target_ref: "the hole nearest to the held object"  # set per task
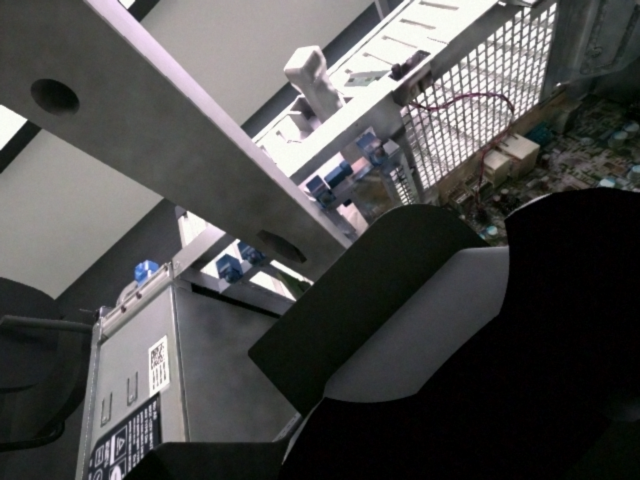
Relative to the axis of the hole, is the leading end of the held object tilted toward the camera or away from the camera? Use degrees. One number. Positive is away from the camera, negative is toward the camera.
-7.6
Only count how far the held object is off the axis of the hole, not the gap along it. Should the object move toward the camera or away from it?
toward
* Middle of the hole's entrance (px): (284, 248)
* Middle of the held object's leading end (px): (294, 278)
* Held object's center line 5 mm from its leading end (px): (300, 286)
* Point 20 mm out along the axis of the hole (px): (301, 283)
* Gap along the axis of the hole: 10.0 mm
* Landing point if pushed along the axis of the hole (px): (286, 262)
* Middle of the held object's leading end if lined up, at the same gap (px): (292, 265)
